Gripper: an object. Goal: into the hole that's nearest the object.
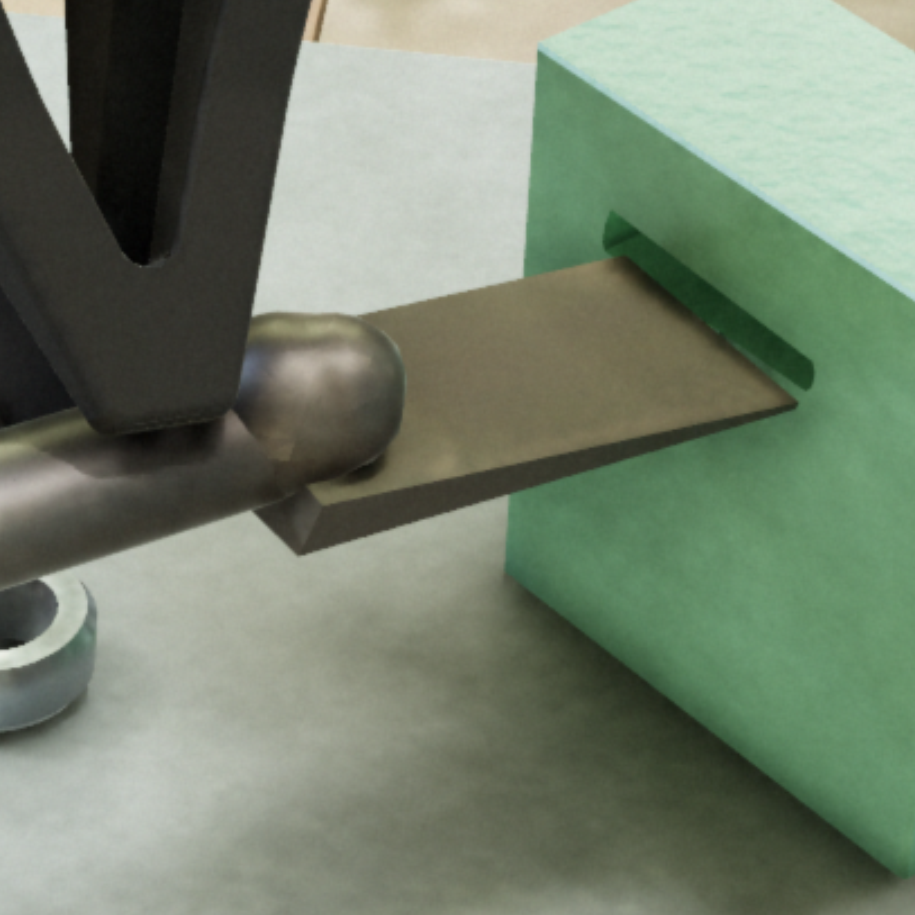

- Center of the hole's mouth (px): [707, 299]
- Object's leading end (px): [709, 330]
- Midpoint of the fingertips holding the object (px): [130, 446]
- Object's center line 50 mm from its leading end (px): [320, 443]
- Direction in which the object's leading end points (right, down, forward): [0.80, -0.24, 0.55]
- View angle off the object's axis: 54°
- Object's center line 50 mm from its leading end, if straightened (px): [344, 507]
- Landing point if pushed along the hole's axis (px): [731, 319]
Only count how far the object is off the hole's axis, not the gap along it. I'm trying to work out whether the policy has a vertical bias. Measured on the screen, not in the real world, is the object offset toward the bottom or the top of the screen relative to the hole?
Bottom
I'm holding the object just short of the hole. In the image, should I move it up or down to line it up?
up
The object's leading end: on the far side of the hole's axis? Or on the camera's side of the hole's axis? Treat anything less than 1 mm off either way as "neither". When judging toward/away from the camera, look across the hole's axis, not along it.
Camera's side
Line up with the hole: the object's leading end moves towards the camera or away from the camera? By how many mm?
Away, 2.4 mm
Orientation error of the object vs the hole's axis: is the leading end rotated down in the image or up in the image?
Down
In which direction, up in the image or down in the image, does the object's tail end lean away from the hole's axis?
Up
